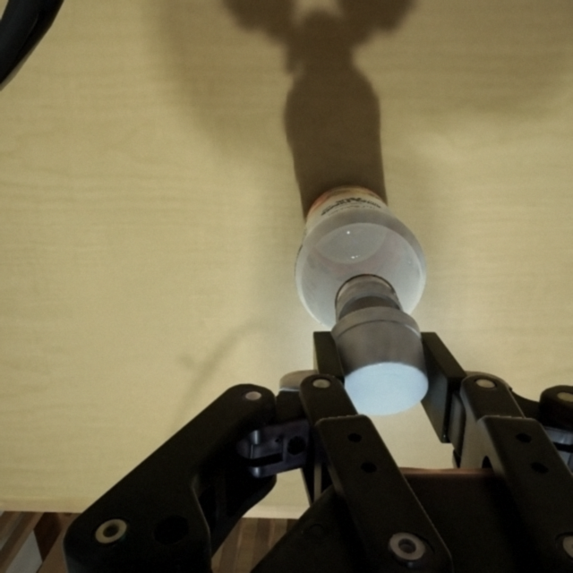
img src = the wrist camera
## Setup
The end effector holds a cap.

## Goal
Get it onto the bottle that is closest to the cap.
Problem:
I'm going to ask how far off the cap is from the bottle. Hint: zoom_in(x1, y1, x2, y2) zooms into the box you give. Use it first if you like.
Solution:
zoom_in(270, 300, 430, 460)
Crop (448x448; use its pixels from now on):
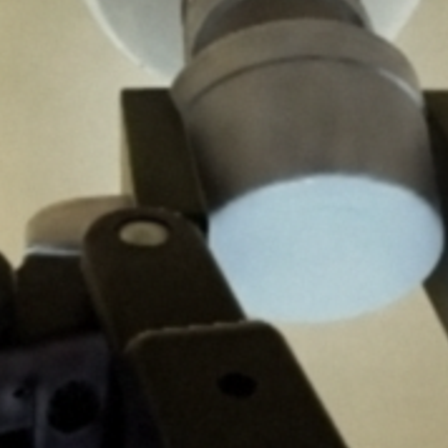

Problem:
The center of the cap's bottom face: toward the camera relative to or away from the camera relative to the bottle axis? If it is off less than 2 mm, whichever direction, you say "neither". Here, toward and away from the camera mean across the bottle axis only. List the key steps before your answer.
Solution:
Leading end at [290, 107], bottle at [281, 62]
Gap along the axis ≈ 12.9 mm
Pushed straight on, it lands at [281, 68]
Its miss has a component of 5.9 px away from the camera
Scale that way ≈ 6.6 px/mm
Offset = 5.9 / 6.6 = 0.9 mm
So: neither

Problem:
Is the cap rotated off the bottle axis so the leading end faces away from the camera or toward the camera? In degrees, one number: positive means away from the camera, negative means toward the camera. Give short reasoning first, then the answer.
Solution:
If it were straight, the cap would be seen about 25° from end-on
It's seen about 49° from end-on
Its tail end leans 49 - 25 = 24° away from the camera, so its leading end points toward the camera
So: -24

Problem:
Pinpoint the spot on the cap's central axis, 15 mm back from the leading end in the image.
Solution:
[306, 199]

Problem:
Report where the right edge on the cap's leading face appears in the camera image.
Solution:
[419, 84]

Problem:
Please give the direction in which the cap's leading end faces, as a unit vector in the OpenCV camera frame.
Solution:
[0.01, -0.66, 0.75]

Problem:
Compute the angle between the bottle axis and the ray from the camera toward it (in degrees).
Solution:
23

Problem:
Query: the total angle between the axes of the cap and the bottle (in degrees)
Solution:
24
